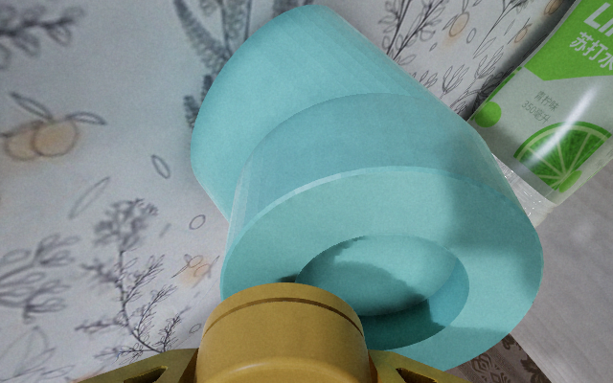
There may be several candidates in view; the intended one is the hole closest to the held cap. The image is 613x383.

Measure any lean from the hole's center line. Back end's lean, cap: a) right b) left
a
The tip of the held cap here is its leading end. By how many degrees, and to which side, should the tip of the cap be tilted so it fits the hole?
2° to the right
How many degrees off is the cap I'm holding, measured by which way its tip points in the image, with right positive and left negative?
-2°
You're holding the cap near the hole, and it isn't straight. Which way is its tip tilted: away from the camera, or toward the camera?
away
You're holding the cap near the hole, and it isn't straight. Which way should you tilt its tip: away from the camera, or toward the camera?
toward
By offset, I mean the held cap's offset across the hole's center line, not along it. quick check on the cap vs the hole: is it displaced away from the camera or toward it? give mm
toward the camera, 1.6 mm
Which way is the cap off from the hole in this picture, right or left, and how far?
Left, 19.0 mm
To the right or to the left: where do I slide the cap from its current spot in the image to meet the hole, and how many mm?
To the right, 19.0 mm
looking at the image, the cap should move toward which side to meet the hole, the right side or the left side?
the right side
